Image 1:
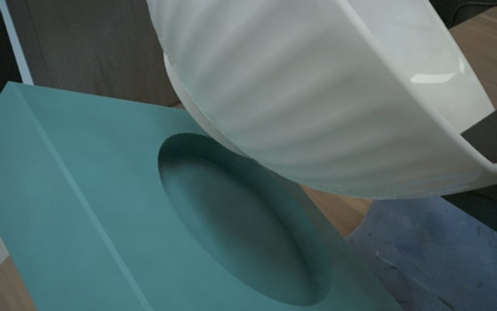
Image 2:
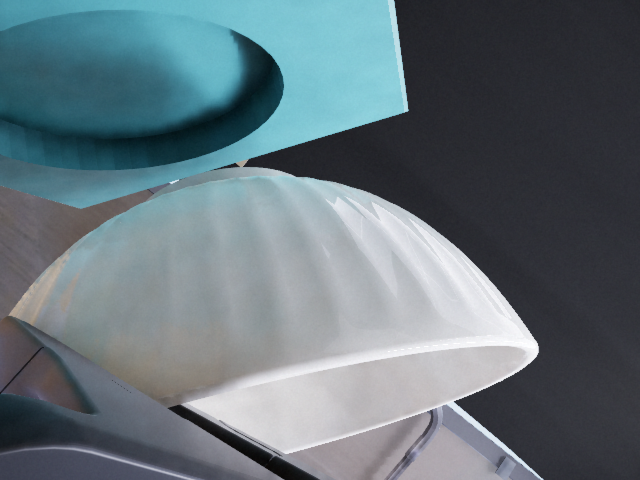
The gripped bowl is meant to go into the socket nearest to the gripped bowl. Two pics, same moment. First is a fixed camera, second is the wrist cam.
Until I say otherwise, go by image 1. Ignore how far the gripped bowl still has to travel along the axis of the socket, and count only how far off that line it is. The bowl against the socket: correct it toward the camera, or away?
toward the camera
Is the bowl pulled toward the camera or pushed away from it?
pushed
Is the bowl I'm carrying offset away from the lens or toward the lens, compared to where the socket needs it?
It's offset away from the lens.
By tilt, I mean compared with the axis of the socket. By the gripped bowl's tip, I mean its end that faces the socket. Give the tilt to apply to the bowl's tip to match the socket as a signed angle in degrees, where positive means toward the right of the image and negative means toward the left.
+10.6°
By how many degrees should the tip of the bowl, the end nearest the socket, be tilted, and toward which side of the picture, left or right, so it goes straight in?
10.6° to the right
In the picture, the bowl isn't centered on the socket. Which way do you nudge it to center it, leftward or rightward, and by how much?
Rightward, 35 mm
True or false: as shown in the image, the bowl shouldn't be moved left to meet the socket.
True
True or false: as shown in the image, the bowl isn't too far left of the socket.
False
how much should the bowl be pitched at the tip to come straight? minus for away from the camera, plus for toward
+10.6°
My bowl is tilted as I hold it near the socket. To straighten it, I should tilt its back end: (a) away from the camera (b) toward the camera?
a
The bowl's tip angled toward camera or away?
away
